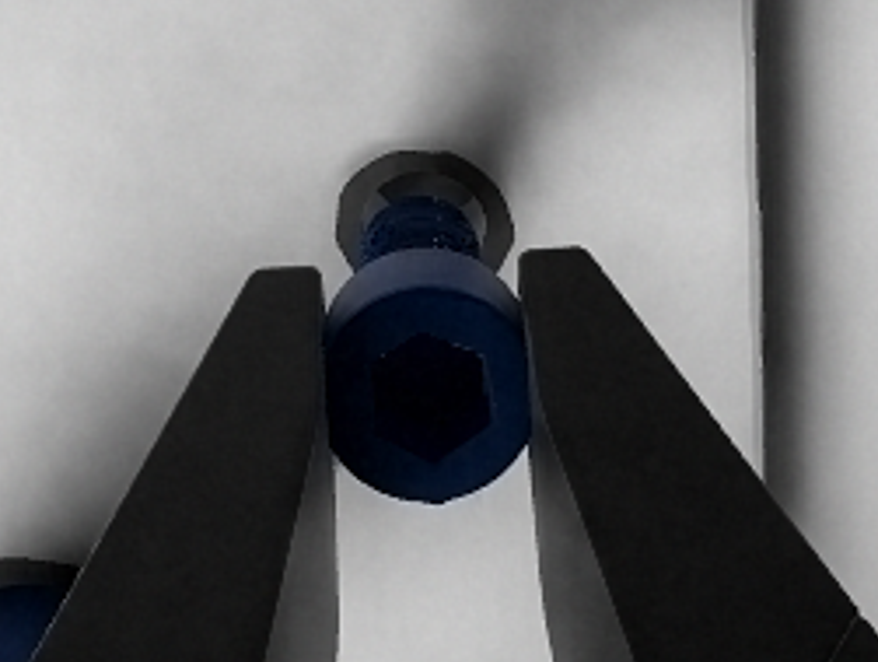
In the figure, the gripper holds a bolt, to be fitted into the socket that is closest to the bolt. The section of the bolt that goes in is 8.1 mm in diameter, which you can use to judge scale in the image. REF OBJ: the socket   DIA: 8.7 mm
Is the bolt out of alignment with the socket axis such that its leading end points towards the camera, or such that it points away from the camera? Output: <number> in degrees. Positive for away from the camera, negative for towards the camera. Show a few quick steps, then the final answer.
Leading end at (419, 251)
20 mm back along its center line: (424, 349)
If it were straight, that would be at (408, 425)
The difference has a component of 71.3 px towards the camera
At about 14.23 px/mm, that's 71.3 / 14.23 = 5.0 mm
Its rear end leans asin(5.0 / 20) = 14° that way, so its leading end points away from the camera
So: +14
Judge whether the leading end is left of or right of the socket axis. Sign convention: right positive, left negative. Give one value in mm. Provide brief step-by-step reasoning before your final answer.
Leading end at (419, 251), socket at (423, 227)
Gap along the axis ≈ 3.1 mm
Pushed straight in, it lands at (420, 228)
Its miss has a component of 2.3 px left
Scale that way ≈ 14.27 px/mm
Offset = 2.3 / 14.27 = 0.2 mm
So: -0.2
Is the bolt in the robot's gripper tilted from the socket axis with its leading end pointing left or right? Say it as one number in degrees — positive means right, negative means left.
-2
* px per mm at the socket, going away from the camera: 12.6
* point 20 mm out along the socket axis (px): (412, 394)
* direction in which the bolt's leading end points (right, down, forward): [0.00, -0.08, 1.00]
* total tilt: 15 degrees
